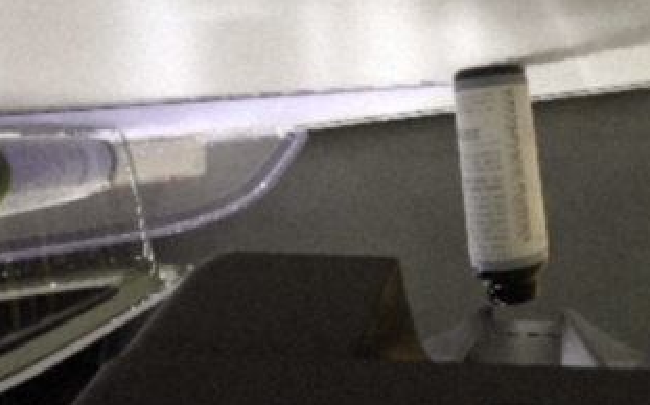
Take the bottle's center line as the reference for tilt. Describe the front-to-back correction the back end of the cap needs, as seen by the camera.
Leaning away from the camera
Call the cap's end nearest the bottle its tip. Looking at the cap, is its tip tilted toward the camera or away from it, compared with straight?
away
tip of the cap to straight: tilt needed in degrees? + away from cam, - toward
-23.1°
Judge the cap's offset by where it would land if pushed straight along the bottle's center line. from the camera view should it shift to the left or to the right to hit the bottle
to the left
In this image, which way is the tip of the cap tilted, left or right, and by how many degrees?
Right, 9.9 degrees
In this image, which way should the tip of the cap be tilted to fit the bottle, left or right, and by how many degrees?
Left, 9.9 degrees
